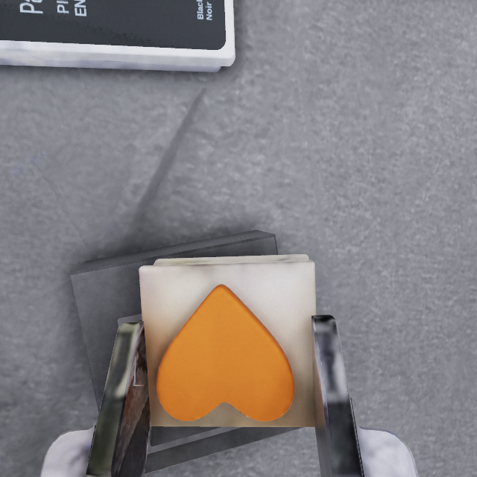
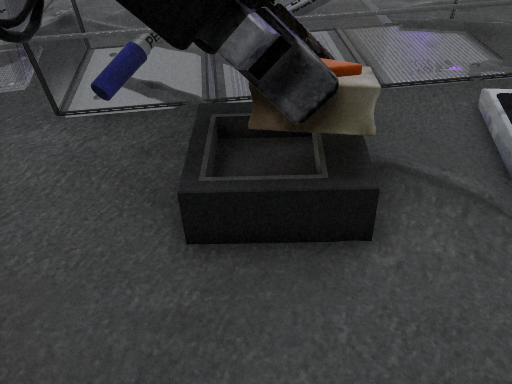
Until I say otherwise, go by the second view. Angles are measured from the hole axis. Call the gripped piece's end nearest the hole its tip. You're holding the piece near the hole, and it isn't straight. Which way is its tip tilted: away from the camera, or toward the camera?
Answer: toward
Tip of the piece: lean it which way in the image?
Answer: Right
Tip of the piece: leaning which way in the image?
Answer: Left
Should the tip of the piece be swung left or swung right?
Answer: It should be swung right.
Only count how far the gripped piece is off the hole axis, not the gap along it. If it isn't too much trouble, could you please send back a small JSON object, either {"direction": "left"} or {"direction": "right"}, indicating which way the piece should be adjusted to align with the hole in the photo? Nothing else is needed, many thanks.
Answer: {"direction": "left"}
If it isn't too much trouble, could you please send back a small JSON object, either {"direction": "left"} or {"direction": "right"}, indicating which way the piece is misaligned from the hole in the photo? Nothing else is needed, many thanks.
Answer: {"direction": "right"}
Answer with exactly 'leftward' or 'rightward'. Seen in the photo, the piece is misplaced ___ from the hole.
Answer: rightward
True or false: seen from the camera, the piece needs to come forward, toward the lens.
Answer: False
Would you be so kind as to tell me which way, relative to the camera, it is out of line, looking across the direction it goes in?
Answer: Toward the camera
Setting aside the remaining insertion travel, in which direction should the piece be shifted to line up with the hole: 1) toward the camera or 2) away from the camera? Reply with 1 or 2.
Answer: 2
